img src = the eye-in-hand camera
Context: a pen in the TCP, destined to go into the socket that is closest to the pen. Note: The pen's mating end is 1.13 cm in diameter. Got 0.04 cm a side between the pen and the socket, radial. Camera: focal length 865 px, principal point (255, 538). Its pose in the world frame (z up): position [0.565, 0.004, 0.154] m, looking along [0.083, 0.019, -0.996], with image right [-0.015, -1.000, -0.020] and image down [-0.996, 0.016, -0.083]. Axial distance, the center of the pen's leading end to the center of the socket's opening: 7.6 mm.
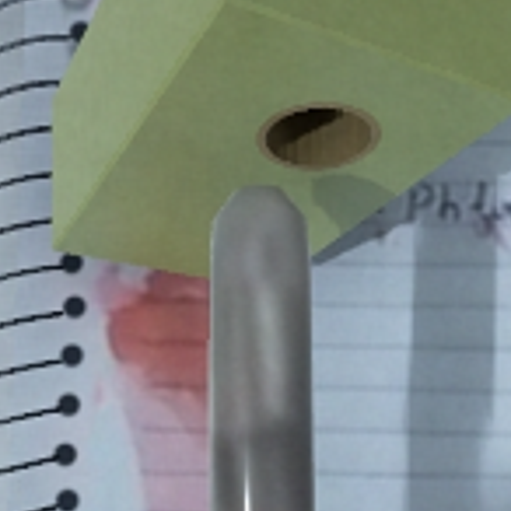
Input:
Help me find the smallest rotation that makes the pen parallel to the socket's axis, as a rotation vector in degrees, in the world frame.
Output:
[0, 8, 0]
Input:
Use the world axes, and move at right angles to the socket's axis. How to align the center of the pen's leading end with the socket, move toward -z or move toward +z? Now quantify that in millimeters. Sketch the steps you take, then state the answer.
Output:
Move to the right ≈ 6.7 mm, along [0.00, -1.00, 0.03]
Move further from the camera ≈ 3.9 mm, along [0.00, -0.03, -1.00]
z: 6.7 × 0.03 + 3.9 × -1.0 = -3.7 mm
Final answer: -z, 3.7 mm
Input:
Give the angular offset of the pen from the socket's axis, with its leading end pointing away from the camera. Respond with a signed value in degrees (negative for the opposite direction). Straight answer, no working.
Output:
-8
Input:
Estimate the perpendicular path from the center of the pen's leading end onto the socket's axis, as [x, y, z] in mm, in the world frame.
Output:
[0.0, -6.8, -3.7]
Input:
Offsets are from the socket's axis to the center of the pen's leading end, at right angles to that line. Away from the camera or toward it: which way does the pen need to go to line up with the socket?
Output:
away
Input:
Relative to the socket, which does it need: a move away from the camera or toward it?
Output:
away
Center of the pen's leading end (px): (259, 188)
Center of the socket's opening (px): (318, 138)
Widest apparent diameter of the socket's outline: 108 px
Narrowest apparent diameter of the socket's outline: 58 px
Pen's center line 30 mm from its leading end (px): (262, 463)
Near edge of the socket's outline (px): (319, 107)
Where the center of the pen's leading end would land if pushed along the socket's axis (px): (258, 122)
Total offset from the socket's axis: 7.7 mm
